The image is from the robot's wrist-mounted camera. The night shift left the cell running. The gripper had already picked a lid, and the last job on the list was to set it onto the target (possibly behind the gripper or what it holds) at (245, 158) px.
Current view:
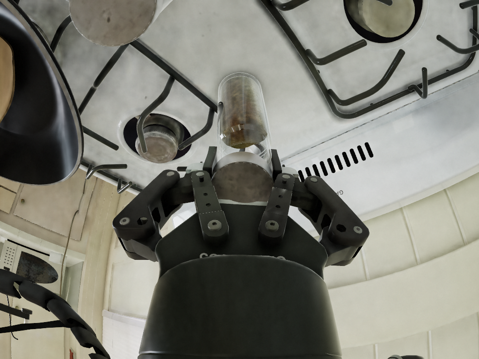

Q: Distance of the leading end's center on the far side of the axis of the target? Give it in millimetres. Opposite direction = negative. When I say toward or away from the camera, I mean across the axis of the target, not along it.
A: 8
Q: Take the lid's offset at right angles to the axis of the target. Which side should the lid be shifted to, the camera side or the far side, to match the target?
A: The camera side, 8 mm.
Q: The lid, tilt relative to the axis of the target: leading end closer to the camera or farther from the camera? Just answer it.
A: Farther
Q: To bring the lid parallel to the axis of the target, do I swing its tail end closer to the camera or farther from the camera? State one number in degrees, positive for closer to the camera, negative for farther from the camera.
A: -23
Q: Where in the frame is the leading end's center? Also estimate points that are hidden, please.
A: (242, 177)
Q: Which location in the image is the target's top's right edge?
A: (272, 156)
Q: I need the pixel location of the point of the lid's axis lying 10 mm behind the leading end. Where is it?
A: (241, 185)
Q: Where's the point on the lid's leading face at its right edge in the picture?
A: (272, 176)
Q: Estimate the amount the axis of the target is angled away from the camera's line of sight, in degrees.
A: 53
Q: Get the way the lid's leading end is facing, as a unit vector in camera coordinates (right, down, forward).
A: [0.02, -0.57, 0.82]
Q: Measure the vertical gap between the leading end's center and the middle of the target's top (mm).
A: 11
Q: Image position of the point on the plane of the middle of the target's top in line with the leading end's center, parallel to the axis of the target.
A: (241, 165)
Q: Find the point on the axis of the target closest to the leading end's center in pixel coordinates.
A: (246, 171)
